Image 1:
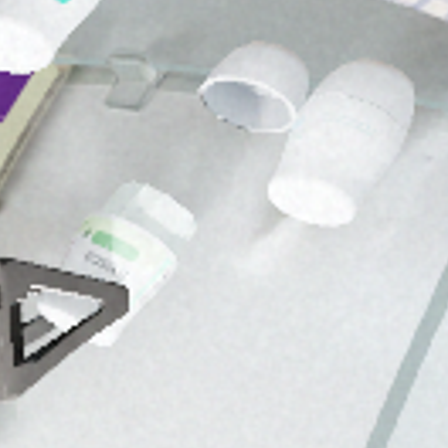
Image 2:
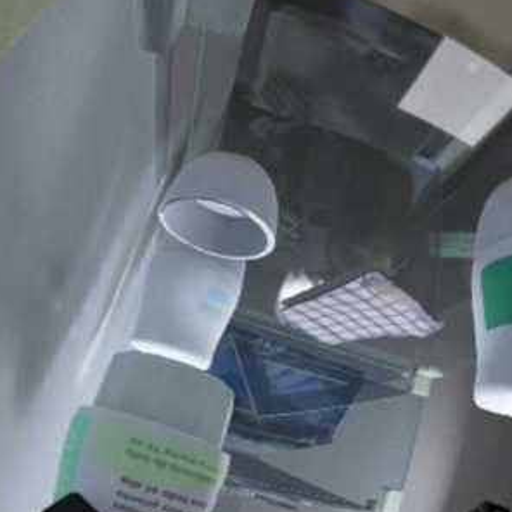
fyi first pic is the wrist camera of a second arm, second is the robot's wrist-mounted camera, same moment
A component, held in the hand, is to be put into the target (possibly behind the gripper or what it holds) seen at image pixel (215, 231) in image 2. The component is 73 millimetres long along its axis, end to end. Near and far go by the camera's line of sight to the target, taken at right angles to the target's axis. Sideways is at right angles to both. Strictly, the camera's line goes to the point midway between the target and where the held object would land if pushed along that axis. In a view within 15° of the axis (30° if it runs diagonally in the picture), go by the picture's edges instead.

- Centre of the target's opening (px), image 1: [247, 106]
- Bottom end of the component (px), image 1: [159, 206]
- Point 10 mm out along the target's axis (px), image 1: [238, 120]
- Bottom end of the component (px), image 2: [171, 380]
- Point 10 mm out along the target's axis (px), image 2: [208, 250]
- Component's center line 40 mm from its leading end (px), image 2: [134, 487]
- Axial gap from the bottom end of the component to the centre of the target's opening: 68.5 mm
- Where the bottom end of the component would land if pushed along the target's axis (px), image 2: [225, 216]
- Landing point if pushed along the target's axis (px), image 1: [218, 100]
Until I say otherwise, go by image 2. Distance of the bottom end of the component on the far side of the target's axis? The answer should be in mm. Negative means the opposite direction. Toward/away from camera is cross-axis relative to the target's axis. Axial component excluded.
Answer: -15.8
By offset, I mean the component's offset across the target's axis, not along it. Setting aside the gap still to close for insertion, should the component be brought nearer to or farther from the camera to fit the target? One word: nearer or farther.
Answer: farther
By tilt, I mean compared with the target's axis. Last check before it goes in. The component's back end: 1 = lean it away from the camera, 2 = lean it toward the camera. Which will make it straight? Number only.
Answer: 1
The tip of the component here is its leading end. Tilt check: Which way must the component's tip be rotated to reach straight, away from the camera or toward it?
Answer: The tip must be rotated 12° toward the camera.
